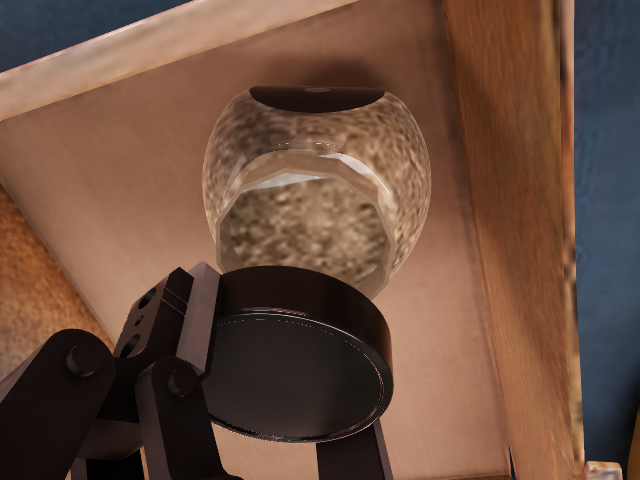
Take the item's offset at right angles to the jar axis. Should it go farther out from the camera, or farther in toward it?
Farther in toward the camera, 22.4 mm.

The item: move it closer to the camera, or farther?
Closer

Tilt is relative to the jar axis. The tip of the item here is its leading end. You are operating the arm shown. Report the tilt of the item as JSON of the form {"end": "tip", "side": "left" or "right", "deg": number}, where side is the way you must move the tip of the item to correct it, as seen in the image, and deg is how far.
{"end": "tip", "side": "right", "deg": 2.1}

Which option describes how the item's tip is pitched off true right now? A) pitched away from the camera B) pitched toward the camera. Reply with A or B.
B

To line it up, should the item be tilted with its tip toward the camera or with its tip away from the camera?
Tilt it 9.2° with its tip away from the camera.
